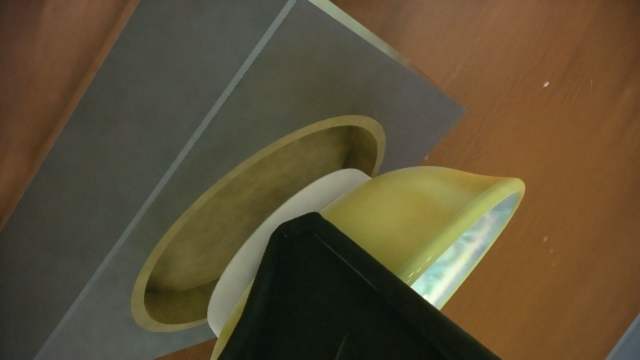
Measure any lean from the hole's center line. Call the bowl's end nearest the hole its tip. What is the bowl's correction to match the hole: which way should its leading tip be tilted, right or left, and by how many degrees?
Right, 6 degrees
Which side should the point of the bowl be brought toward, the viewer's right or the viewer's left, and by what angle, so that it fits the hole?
The viewer's right, 6°
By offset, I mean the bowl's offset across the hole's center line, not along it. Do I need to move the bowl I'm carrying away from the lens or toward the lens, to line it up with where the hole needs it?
I need to move it toward the lens.
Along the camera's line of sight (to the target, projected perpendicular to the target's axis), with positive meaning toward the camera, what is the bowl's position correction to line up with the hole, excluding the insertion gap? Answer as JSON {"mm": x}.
{"mm": 4.3}
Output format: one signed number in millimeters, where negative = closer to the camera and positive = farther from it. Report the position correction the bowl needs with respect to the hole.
-4.3
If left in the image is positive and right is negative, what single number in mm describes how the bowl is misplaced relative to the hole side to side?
-0.9 mm
